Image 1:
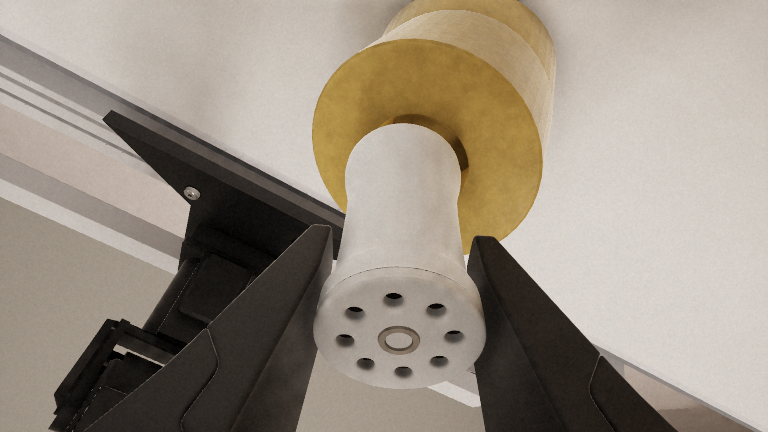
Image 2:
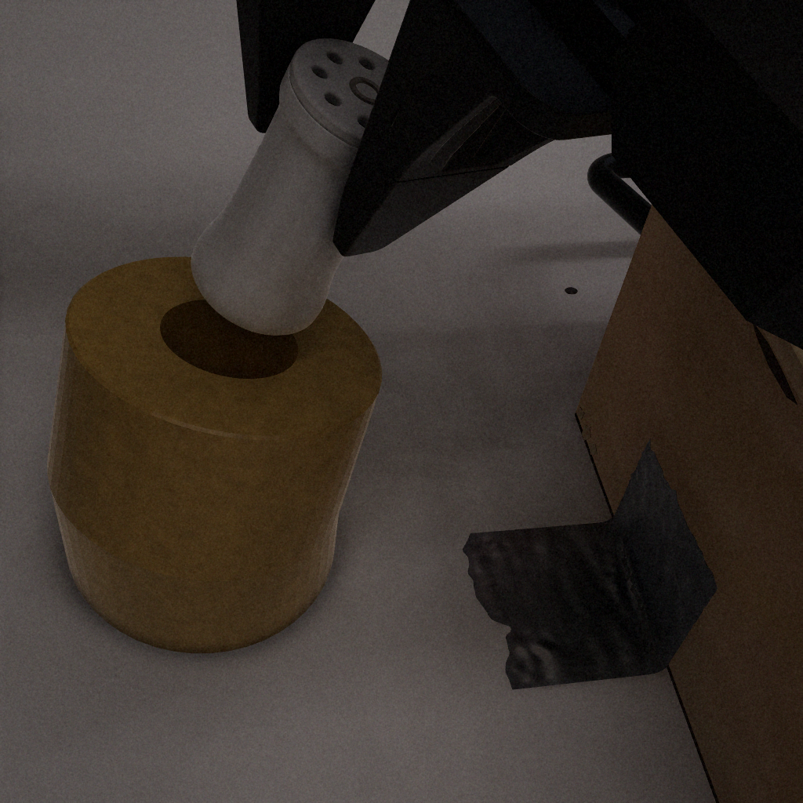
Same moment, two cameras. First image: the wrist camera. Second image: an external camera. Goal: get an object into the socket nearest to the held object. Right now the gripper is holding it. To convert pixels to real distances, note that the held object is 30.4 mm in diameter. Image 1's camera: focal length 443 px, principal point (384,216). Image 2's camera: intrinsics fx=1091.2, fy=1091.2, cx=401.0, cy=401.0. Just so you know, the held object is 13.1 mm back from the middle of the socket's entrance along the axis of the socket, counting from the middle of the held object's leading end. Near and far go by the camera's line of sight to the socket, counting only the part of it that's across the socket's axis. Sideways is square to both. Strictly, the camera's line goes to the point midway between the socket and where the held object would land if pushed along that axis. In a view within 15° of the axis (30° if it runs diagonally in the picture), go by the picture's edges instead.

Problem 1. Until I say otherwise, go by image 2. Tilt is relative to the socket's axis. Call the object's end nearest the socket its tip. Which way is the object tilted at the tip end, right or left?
Left

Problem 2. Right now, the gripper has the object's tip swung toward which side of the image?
Left

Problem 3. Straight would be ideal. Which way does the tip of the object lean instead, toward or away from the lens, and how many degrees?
Away from the lens, 14°

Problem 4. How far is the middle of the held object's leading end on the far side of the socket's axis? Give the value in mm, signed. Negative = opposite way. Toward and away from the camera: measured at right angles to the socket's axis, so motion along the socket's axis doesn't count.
3

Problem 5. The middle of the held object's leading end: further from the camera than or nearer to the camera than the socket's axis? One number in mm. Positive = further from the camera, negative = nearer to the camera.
3

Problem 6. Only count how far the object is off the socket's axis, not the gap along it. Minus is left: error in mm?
3 mm

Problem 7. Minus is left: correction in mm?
-3 mm
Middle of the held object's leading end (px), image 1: (402,173)
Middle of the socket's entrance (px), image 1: (416,163)
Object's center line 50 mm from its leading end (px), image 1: (399,315)
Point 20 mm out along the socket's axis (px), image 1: (394,197)
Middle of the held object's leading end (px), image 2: (254,284)
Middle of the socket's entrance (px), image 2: (230,337)
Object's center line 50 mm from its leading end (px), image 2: (354,113)
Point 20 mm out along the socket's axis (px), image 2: (247,260)
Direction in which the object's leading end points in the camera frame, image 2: [-0.46, 0.57, 0.68]
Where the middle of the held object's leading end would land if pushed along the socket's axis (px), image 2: (243,333)
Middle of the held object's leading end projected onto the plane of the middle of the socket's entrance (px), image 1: (417,152)
